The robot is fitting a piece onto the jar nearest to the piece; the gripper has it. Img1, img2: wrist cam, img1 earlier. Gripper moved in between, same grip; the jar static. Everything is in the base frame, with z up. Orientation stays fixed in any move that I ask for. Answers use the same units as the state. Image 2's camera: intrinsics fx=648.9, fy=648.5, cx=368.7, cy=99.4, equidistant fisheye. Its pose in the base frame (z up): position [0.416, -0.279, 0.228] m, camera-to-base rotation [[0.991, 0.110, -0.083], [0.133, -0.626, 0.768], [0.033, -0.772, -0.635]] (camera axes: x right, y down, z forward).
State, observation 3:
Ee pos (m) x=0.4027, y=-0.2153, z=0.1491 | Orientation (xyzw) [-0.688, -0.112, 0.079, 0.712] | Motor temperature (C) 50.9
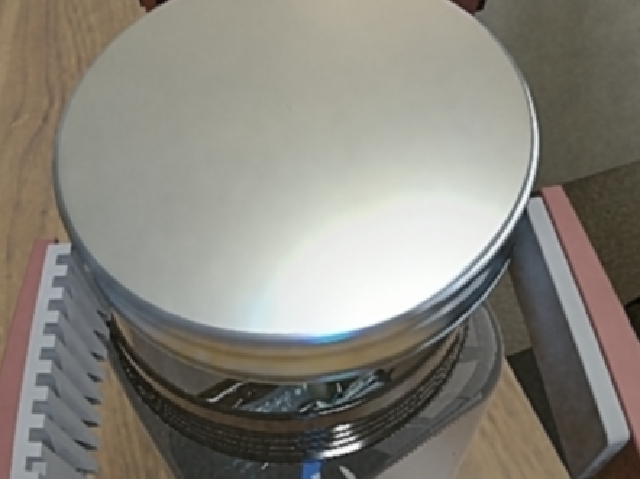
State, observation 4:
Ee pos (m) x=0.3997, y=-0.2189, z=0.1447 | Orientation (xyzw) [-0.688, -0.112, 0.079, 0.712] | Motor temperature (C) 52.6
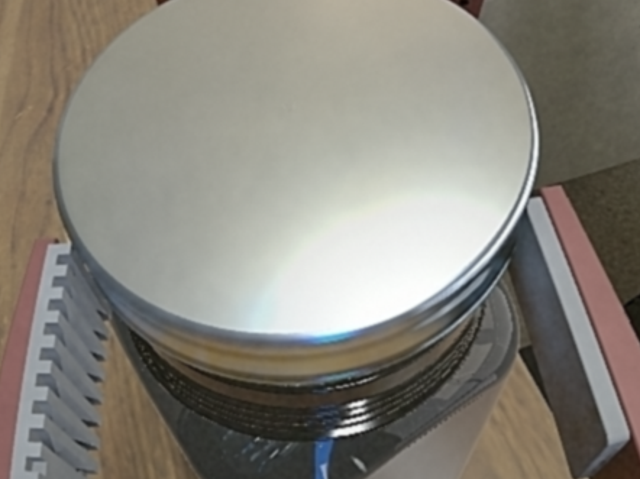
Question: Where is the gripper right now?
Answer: x=0.3997, y=-0.2189, z=0.1447
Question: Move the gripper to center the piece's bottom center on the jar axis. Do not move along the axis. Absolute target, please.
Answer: x=0.3994, y=-0.2187, z=0.1447
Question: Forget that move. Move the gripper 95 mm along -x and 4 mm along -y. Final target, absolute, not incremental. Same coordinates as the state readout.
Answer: x=0.3047, y=-0.2229, z=0.1447
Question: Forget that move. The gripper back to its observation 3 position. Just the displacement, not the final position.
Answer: x=0.0030, y=0.0036, z=0.0044
